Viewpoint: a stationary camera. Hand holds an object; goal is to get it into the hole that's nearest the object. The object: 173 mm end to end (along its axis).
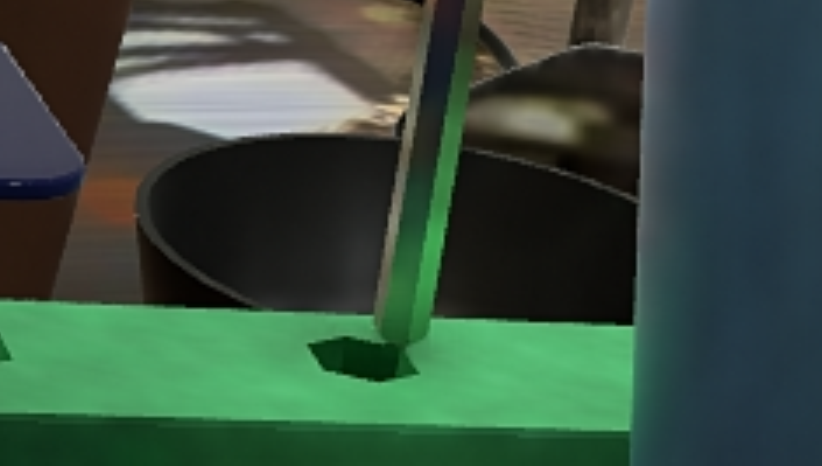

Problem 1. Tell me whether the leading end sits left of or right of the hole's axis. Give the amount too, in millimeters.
right, 2.5 mm

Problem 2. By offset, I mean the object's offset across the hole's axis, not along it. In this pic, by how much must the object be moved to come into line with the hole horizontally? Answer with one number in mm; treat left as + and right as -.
+2.5 mm

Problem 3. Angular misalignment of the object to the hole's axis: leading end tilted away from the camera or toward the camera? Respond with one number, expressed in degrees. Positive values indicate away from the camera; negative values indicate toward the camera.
-2

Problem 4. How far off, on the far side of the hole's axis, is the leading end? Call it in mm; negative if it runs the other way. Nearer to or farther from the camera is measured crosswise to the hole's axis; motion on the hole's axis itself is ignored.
+5.0

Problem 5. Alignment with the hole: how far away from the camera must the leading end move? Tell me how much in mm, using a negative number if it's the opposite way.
-5.0
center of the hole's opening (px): (362, 359)
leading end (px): (398, 338)
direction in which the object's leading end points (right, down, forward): [-0.16, 0.96, 0.23]
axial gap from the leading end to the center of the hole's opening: 0.3 mm
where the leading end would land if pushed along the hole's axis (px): (398, 342)
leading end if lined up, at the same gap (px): (363, 355)
